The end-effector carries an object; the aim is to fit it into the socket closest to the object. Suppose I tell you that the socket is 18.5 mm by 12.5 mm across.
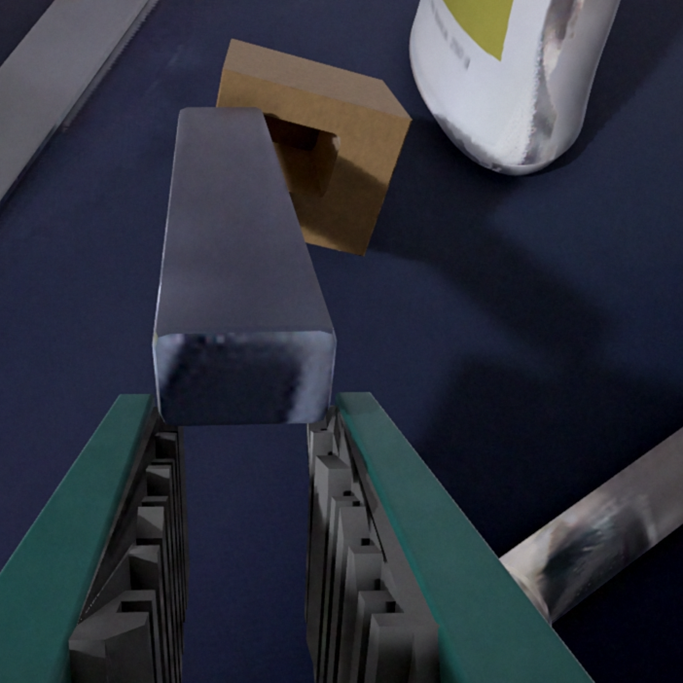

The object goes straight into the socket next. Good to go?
Not yet. Tilt the object's tail end 4 degrees to the left, pivoting on its leading end. Turn it 13 degrees clockwise, as seen from its tail end. Move the object 13.5 mm to the right and 4.7 mm toward the bottom of the picture. Then slide it straight in.

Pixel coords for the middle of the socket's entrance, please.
[289, 157]

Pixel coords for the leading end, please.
[221, 135]

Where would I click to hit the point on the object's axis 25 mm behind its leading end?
[224, 172]

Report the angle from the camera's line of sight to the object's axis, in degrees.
12 degrees

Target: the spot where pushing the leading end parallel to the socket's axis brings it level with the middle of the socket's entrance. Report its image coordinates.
[222, 131]

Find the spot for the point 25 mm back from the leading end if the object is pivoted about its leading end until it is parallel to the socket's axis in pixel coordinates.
[213, 172]
